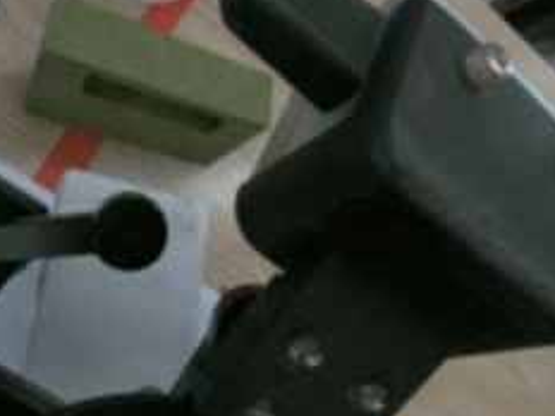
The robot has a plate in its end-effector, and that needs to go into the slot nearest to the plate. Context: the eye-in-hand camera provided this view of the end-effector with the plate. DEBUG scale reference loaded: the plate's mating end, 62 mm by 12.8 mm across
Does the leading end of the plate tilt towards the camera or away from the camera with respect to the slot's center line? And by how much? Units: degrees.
0°
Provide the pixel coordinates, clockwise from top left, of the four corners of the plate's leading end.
[67, 164], [210, 201], [197, 208], [61, 174]
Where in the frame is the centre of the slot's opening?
[155, 106]
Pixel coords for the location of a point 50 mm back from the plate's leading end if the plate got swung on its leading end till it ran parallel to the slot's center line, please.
[118, 311]
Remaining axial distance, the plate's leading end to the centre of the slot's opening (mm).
44.3 mm
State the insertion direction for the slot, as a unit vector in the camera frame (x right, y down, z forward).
[0.12, -0.95, 0.29]
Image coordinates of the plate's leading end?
[138, 188]
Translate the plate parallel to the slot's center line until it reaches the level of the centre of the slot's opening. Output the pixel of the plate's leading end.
[152, 93]
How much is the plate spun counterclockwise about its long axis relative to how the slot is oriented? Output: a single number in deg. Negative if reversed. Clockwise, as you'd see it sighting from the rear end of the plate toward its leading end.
0
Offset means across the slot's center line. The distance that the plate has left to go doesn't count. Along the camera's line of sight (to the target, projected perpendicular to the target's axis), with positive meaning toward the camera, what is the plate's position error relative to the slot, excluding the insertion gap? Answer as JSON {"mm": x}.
{"mm": 10.9}
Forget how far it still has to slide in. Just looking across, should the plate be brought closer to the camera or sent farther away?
farther away
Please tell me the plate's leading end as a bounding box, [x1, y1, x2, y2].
[61, 164, 210, 208]
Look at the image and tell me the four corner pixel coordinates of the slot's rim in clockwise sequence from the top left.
[88, 72], [227, 120], [210, 134], [79, 91]
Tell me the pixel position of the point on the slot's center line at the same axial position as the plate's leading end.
[141, 197]
